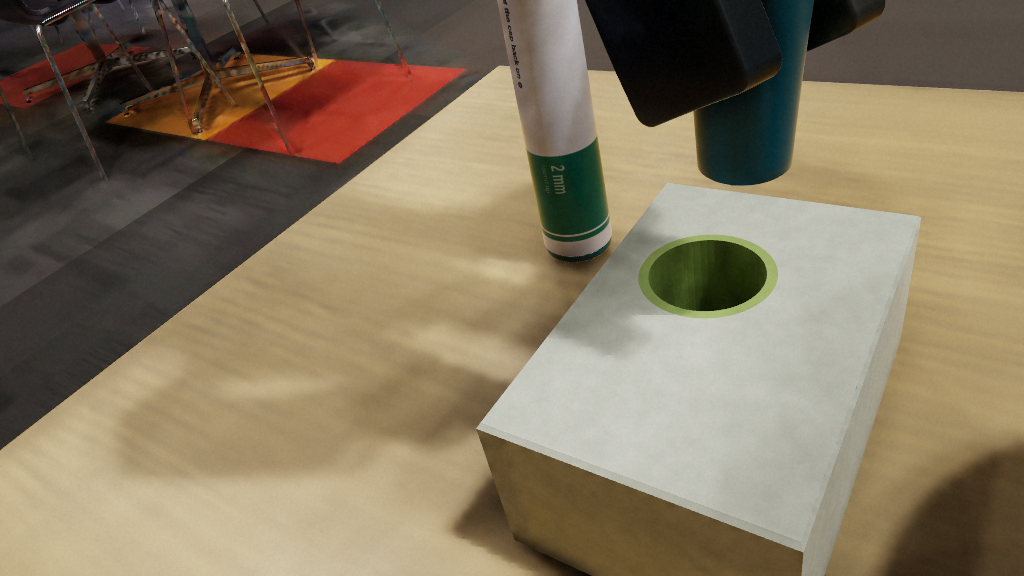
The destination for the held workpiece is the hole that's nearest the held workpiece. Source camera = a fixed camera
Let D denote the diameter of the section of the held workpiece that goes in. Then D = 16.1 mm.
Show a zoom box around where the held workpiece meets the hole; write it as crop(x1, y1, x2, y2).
crop(550, 100, 910, 460)
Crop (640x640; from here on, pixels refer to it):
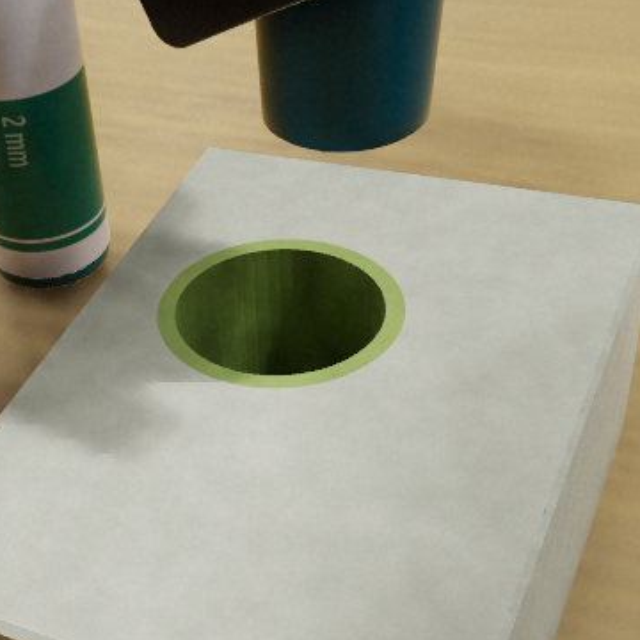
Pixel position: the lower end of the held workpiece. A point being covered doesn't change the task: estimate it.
(344, 112)
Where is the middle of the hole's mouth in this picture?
(278, 308)
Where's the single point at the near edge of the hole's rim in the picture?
(277, 375)
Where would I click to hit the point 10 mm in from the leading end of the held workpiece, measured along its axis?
(346, 5)
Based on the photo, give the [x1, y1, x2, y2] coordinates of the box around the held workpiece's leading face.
[261, 73, 430, 155]
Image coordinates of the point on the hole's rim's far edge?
(278, 249)
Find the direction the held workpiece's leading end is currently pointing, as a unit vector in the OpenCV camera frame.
[0.18, 0.77, 0.61]
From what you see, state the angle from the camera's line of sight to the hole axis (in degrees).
52
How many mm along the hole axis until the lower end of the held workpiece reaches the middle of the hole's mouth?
25.3 mm
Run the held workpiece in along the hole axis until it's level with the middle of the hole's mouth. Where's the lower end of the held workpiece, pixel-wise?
(345, 338)
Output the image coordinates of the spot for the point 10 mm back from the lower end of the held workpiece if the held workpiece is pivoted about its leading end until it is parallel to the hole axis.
(344, 5)
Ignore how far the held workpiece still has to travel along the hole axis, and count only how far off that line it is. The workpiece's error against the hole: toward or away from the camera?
Toward
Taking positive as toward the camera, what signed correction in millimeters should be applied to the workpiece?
-5.1 mm
